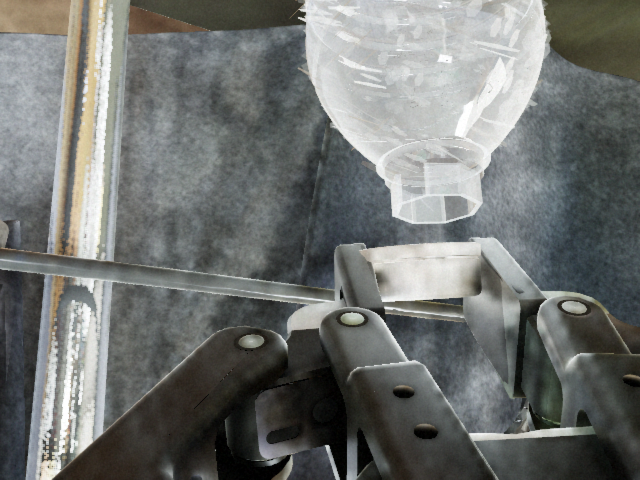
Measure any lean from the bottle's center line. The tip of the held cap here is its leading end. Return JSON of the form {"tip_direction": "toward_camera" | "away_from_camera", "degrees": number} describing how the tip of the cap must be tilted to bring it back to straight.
{"tip_direction": "away_from_camera", "degrees": 14}

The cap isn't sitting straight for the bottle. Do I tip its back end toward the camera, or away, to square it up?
Toward

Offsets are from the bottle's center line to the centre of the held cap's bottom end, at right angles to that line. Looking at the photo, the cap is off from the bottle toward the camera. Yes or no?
Yes

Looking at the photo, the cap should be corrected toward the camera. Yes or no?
No

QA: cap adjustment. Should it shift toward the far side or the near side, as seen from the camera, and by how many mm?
Far side, 12.8 mm

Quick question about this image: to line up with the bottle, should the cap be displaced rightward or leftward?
It should be displaced rightward.
